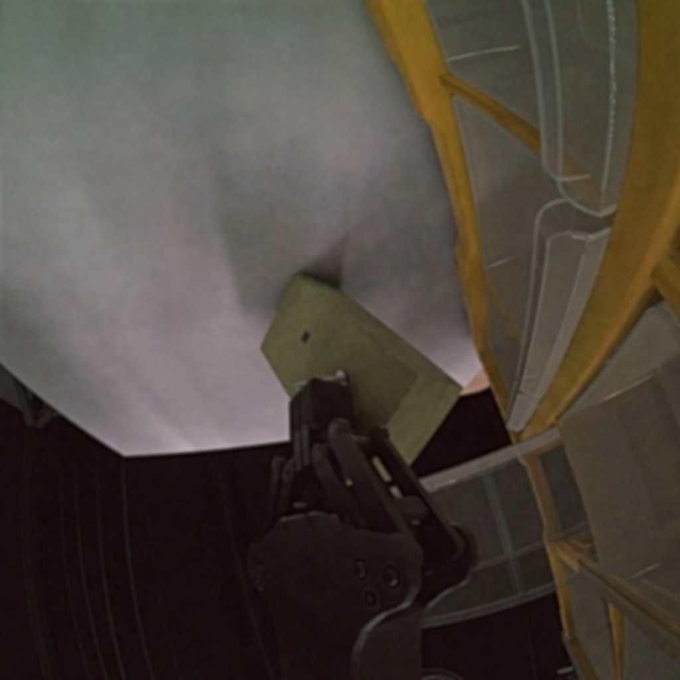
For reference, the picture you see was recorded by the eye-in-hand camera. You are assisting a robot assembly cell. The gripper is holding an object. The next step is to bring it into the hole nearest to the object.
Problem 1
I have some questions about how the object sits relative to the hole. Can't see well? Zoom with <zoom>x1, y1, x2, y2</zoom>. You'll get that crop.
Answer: <zoom>250, 320, 350, 420</zoom>
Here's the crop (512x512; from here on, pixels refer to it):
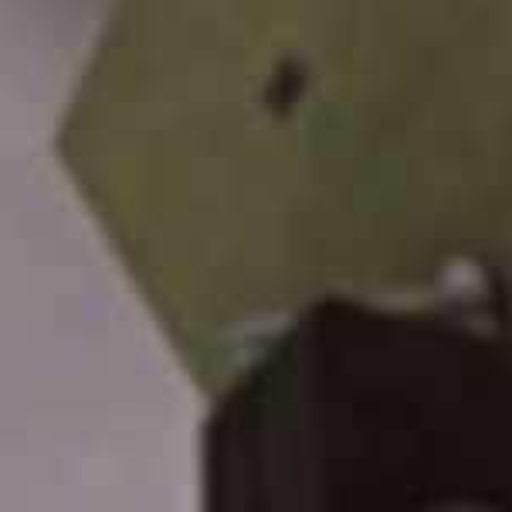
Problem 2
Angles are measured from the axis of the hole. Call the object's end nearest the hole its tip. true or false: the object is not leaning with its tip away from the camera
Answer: false
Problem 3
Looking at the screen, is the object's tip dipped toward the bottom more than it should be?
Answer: No
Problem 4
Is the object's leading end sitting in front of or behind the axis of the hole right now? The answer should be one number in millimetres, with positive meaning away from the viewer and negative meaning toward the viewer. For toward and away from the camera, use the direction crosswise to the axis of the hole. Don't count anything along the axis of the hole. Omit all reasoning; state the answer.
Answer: -2.3
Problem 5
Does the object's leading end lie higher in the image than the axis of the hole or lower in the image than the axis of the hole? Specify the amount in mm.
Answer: Higher, 0.7 mm
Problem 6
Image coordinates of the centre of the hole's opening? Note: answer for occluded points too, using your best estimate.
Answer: (476, 313)
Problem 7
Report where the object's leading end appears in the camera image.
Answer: (467, 303)
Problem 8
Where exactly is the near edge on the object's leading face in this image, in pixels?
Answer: (496, 307)
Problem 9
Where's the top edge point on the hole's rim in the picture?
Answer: (485, 265)
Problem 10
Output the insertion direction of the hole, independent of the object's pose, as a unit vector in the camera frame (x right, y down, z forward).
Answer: [0.75, 0.21, 0.63]
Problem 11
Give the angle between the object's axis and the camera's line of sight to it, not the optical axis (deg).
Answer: 47°
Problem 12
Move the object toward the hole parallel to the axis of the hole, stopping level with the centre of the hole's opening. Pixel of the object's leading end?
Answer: (496, 308)
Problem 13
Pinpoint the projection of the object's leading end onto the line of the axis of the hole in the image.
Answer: (447, 308)
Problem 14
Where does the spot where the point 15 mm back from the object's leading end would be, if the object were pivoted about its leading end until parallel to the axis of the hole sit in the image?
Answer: (316, 274)
